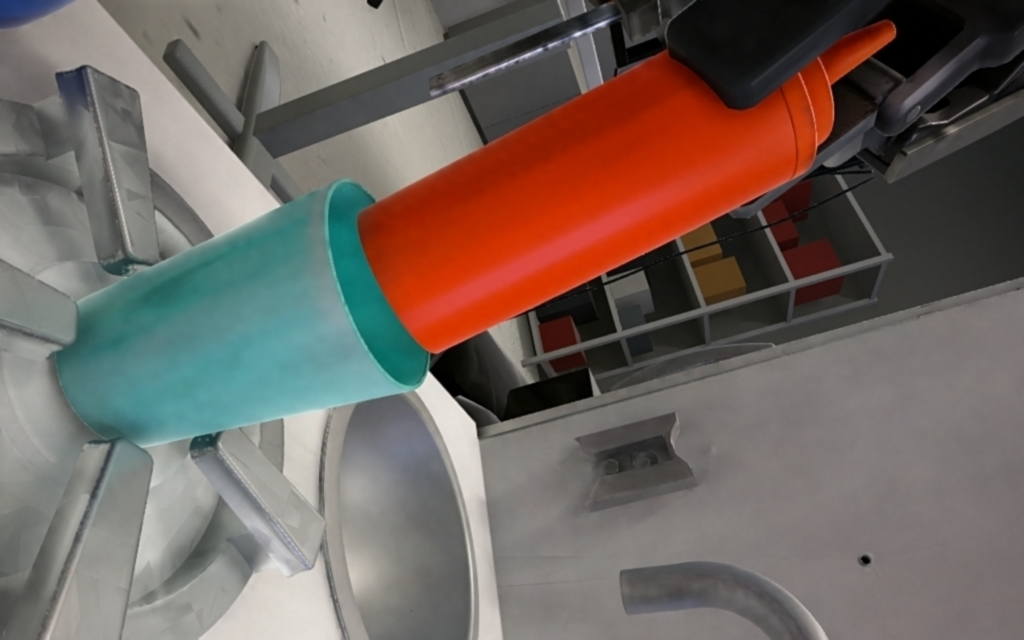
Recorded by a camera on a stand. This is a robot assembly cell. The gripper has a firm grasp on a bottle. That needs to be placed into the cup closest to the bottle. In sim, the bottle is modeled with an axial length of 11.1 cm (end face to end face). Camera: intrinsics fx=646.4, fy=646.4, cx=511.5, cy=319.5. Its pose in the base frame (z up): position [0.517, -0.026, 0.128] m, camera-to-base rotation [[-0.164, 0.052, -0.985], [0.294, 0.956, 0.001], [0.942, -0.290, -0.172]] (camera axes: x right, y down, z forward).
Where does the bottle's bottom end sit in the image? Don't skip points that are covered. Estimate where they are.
(400, 282)

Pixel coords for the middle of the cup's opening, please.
(384, 284)

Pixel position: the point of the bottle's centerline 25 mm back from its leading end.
(502, 230)

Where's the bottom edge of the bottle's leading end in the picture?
(437, 353)

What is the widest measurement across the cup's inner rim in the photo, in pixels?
212

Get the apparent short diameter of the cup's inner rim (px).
73

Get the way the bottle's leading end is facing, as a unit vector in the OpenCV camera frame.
[-0.89, 0.44, 0.11]

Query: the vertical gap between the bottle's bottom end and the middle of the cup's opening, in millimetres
3

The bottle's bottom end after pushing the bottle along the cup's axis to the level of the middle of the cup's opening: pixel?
(386, 287)

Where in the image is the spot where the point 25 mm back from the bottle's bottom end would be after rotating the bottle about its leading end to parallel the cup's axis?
(508, 247)

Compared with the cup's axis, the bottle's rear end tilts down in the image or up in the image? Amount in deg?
8.6 deg up

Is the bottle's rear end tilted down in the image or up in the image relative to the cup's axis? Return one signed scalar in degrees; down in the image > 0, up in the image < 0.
-8.6

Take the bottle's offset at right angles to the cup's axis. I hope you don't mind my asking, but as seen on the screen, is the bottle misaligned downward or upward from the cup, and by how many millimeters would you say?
Downward, 1 mm

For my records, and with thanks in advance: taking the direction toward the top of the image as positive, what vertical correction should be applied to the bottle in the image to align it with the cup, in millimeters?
+1 mm

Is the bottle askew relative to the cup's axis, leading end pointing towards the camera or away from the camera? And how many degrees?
4.4 deg towards

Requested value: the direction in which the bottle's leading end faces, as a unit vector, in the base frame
[0.06, 0.16, -0.99]

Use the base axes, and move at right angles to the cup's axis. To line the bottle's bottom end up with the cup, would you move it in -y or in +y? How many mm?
1 mm -y

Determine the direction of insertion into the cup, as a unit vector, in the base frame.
[0.00, 0.00, -1.00]

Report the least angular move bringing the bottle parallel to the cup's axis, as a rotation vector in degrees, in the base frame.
[-9, 3, 0]
